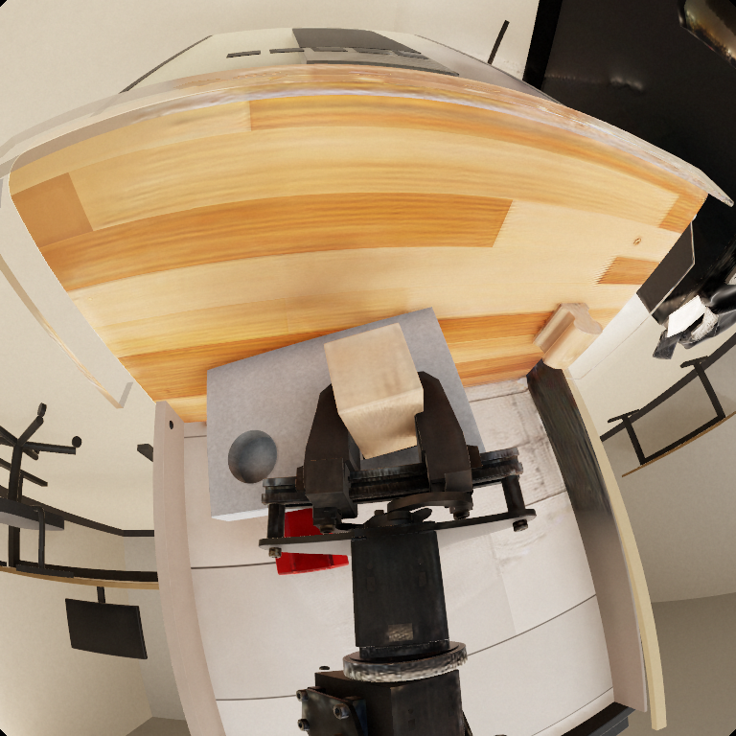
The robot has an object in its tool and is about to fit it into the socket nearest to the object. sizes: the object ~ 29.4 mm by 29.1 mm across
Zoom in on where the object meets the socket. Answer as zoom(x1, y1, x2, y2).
zoom(320, 340, 480, 500)
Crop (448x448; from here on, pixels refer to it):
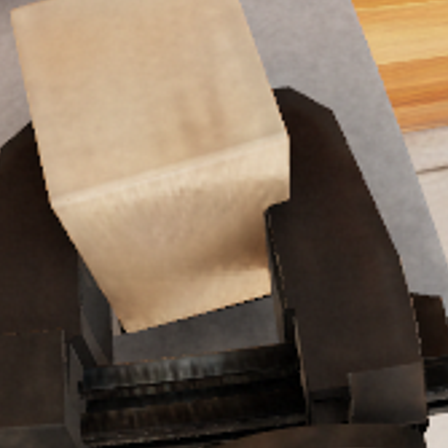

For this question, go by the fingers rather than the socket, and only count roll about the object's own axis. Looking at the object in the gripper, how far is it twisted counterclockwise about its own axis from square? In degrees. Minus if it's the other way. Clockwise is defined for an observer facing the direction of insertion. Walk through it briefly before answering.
Across its leading end, its midline runs from [108, 258] to [265, 214]
Square in the fingers, that would run from [106, 247] to [268, 225]
So it's rolled about 9° counterclockwise
Answer: 9

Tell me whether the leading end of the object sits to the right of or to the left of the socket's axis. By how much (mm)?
1.8 mm right

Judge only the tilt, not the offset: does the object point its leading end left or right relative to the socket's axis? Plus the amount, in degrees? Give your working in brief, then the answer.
Leading end at [187, 236]
50 mm back along its center line: [151, 109]
If it were straight, that would be at [145, 114]
The difference has a component of 7.1 px right
At about 7.52 px/mm, that's 7.1 / 7.52 = 0.9 mm
Its tail end leans asin(0.9 / 50) = 1° that way, so its leading end points left
Answer: 1° left

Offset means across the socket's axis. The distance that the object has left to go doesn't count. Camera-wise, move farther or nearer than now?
Farther

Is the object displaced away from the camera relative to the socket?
No

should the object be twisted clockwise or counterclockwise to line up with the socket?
clockwise

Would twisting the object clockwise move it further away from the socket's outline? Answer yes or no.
No

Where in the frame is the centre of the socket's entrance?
[176, 236]

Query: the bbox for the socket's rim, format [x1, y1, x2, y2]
[80, 141, 280, 336]

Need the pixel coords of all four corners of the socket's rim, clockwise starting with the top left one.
[80, 182], [236, 141], [280, 293], [112, 336]

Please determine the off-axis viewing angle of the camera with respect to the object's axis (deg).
21

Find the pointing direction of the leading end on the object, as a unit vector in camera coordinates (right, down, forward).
[0.14, 0.48, 0.86]

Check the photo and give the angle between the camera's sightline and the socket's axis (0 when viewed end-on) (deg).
20

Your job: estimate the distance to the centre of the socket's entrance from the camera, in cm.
18.2 cm

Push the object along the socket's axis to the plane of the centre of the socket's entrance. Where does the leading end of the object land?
[189, 242]
